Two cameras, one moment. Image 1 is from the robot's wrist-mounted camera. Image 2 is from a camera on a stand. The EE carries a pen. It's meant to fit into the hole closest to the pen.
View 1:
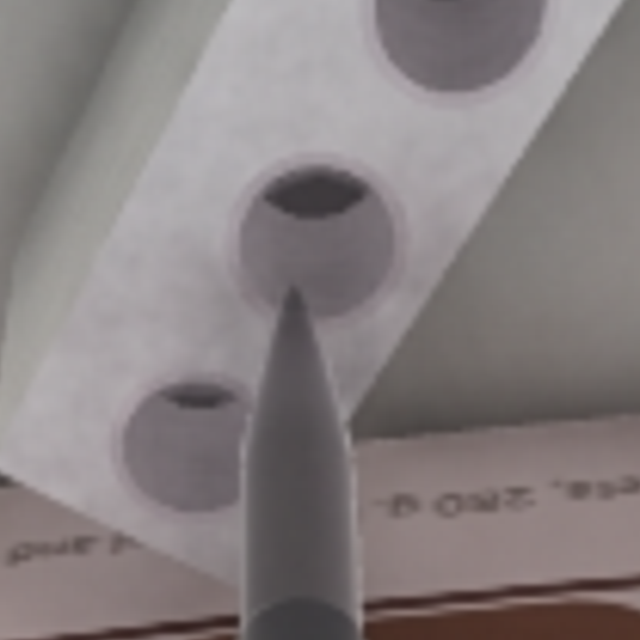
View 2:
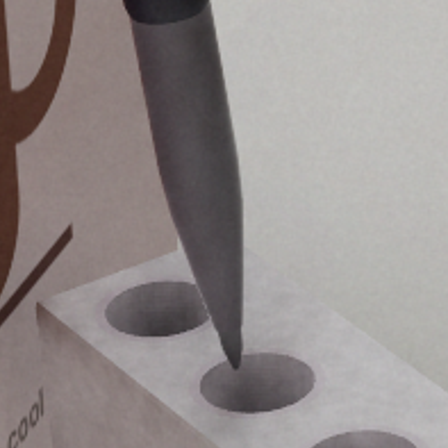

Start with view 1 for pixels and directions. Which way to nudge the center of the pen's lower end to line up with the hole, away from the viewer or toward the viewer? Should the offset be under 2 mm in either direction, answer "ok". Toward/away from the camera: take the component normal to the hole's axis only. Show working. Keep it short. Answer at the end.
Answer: View 1: leading end at (293, 289), hole at (316, 245)
View 2: leading end at (236, 368), hole at (257, 382)
Let g be the gap along the axis, d the offset away from view 1's camera, and s the offset to the right in view 1
s ≈ -1.8 mm
In view 1 it looks 3.0 mm out along the axis: 0.44 g + 0.9 d + 0.01 s = 3.0
In view 2 it looks 1.7 mm out along the axis: 0.86 g + 0.25 d - 0.44 s = 1.7
Solving: g = 0.1 mm, d = 3.3 mm
So: toward
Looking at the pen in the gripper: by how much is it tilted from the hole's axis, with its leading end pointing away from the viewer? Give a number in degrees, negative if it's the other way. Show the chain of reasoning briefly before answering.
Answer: Leading end at (293, 289)
30 mm back along its center line: (297, 537)
If it were straight, that would be at (295, 507)
The difference has a component of 30.8 px away from the viewer
At about 12.81 px/mm, that's 30.8 / 12.81 = 2.4 mm
Its back end leans asin(2.4 / 30) = 5° that way, so its leading end points toward the viewer
So: -5
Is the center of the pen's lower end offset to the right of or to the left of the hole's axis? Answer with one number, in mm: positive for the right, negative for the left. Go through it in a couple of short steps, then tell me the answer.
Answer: Leading end at (293, 289), hole at (316, 245)
Gap along the axis ≈ 0.0 mm
Pushed straight in, it lands at (293, 288)
Its miss has a component of 24.1 px to the left
Scale that way ≈ 13.13 px/mm
Offset = 24.1 / 13.13 = 1.8 mm
So: -1.8
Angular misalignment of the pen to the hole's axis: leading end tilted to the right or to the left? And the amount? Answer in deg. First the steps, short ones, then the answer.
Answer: Leading end at (293, 289)
30 mm back along its center line: (297, 537)
If it were straight, that would be at (295, 507)
The difference has a component of 1.2 px to the right
At about 14.53 px/mm, that's 1.2 / 14.53 = 0.1 mm
Its back end leans asin(0.1 / 30) = 0° that way
So: 0°
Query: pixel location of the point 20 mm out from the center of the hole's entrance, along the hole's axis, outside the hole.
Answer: (320, 383)
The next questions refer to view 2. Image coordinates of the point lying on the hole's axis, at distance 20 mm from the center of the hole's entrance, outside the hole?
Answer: (241, 211)
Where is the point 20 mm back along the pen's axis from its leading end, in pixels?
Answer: (205, 195)
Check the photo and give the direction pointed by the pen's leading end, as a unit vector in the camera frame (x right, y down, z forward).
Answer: [0.15, 0.87, 0.47]
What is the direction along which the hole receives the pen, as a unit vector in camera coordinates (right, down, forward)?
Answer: [0.08, 0.86, 0.50]
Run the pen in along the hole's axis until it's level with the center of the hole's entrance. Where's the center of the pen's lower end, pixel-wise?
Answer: (236, 368)
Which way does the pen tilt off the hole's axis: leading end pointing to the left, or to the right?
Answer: right
